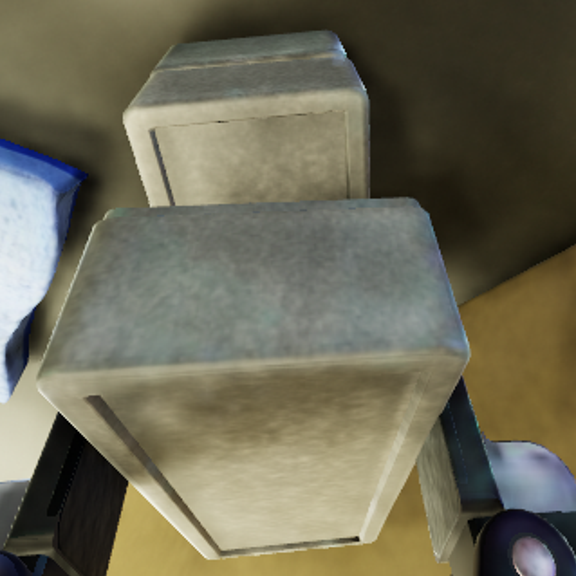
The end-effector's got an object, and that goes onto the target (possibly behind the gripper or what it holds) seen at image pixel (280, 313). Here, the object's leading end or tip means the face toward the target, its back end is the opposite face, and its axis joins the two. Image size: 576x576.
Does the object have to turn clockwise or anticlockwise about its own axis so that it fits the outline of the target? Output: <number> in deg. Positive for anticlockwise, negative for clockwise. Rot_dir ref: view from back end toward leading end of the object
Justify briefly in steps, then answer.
Across its leading end, its midline runs from (180, 378) to (381, 364)
Matched to the target, that would run from (182, 381) to (381, 361)
So it's rolled about 4° clockwise
Answer: 4
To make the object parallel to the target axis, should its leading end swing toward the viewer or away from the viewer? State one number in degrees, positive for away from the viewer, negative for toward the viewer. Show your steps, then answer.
If it were straight, the object would be seen about 52° from end-on
It's seen about 65° from end-on
Its back end leans 65 - 52 = 13° away from the viewer, so its leading end points toward the viewer
Answer: 13
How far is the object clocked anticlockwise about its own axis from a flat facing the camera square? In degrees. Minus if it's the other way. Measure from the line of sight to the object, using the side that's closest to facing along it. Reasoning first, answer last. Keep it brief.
Across its leading end, its midline runs from (180, 378) to (381, 364)
Square to the camera, that would run from (180, 376) to (380, 366)
So it's rolled about 2° anticlockwise
Answer: 2
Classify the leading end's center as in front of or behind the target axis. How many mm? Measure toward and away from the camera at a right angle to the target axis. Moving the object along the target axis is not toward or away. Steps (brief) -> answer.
Leading end at (282, 371), target at (280, 313)
Gap along the axis ≈ 16.2 mm
Pushed straight on, it lands at (282, 323)
Its miss has a component of 9.6 px away from the viewer
Scale that way ≈ 2.51 px/mm
Offset = 9.6 / 2.51 = 3.8 mm
Answer: Behind, 3.8 mm
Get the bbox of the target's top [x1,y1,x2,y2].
[115, 83, 375, 453]
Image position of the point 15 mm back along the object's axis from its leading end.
(283, 434)
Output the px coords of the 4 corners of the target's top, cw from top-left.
(115, 106), (370, 83), (375, 432), (226, 453)
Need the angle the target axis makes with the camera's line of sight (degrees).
46 deg
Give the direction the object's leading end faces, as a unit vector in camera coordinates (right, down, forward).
[-0.09, -0.70, 0.71]
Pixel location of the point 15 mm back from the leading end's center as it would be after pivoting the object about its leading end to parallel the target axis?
(283, 426)
